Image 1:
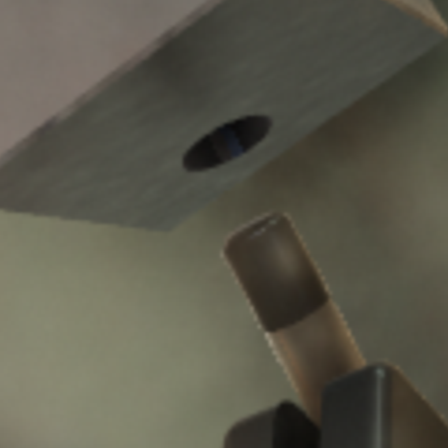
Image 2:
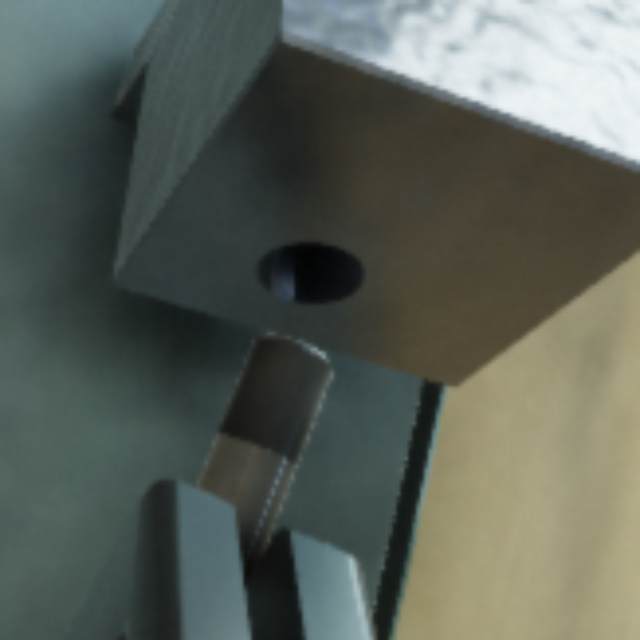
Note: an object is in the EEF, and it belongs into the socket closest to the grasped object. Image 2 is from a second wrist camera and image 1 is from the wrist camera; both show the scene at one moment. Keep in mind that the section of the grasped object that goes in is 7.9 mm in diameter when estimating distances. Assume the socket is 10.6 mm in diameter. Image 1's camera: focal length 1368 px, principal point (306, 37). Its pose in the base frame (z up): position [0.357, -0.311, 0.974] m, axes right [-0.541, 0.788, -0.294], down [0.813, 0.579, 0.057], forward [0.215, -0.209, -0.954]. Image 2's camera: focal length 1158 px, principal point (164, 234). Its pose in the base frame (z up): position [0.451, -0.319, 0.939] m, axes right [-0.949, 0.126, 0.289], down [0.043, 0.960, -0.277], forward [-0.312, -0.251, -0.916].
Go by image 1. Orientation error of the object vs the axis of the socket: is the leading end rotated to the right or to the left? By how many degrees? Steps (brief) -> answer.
Leading end at (250, 225)
10 mm back along its center line: (295, 310)
If it were straight, that would be at (294, 310)
The difference has a component of 0.4 px to the right
At about 9.85 px/mm, that's 0.4 / 9.85 = 0.0 mm
Its rear end leans asin(0.0 / 10) = 0° that way
Answer: 0 degrees

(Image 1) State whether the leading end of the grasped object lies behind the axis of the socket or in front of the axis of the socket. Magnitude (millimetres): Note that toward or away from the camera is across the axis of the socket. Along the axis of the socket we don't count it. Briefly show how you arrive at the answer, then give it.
Image 1: leading end at (250, 225), socket at (227, 143)
Image 2: leading end at (296, 347), socket at (310, 274)
Let g be the gap along the axis, d the offset away from image 1's camera, and s the offset to the right in image 1
s ≈ -1.8 mm
In image 1 it looks 8.6 mm out along the axis: 0.94 g + 0.35 d = 8.6
In image 2 it looks -1.0 mm across the axis (right is positive): -0.73 d + 0.68 s = -1.0
Solving: g = 9.3 mm, d = -0.3 mm
Answer: in front, 0.3 mm

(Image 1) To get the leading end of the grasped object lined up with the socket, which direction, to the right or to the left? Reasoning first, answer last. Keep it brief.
Leading end at (250, 225), socket at (227, 143)
Gap along the axis ≈ 9.3 mm
Pushed straight in, it lands at (212, 150)
Its miss has a component of 16.8 px to the left
Scale that way ≈ 9.47 px/mm
Offset = 16.8 / 9.47 = 1.8 mm
Answer: right

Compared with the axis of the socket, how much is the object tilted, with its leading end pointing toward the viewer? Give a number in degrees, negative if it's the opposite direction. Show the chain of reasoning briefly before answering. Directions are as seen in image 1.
If it were straight, the object would be seen about 73° from end-on
It's seen about 98° from end-on
Its rear end leans 98 - 73 = 25° away from the viewer, so its leading end points toward the viewer
Answer: 25
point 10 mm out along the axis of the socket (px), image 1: (269, 223)
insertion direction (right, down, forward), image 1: [-0.46, -0.80, 0.39]
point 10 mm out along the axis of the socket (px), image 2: (306, 362)
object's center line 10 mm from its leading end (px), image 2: (257, 447)
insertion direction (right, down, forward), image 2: [0.11, -0.80, 0.59]
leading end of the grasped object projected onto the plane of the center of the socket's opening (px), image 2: (300, 265)
